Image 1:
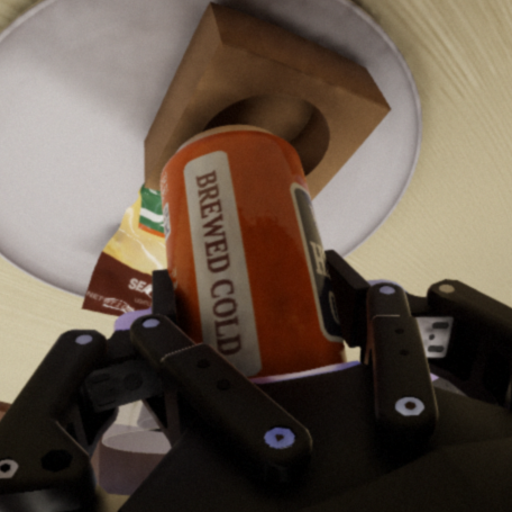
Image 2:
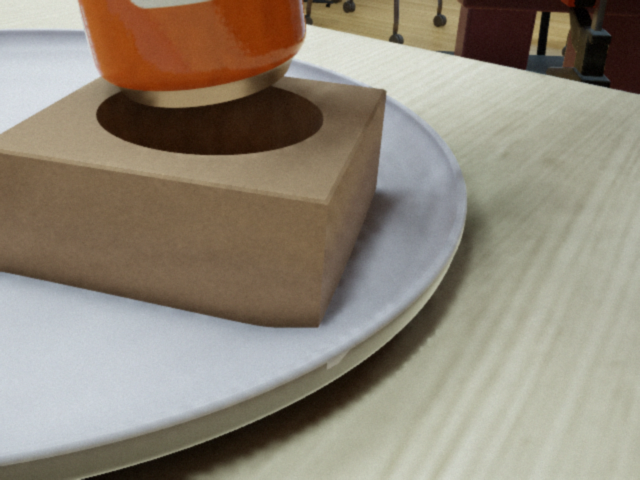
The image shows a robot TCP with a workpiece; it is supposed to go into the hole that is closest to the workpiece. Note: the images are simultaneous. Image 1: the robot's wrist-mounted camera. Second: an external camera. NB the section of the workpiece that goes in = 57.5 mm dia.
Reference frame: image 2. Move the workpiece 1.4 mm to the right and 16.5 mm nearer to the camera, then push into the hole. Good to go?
Not yet. Swing the workpiece's tail end 10° to the right and 3° further from the camera, pivoting on its leading end. Then make that move, and guide it straight in.
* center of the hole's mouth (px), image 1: (264, 148)
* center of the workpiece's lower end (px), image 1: (227, 159)
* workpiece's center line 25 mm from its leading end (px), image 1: (237, 212)
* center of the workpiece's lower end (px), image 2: (206, 75)
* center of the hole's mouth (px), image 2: (212, 112)
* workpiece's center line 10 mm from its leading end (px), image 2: (200, 40)
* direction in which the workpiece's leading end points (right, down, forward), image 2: [0.10, 0.84, 0.53]
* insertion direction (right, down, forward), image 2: [-0.06, 0.88, 0.48]
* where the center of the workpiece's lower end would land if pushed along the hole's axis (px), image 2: (206, 92)
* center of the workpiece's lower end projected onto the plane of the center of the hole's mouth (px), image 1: (226, 151)
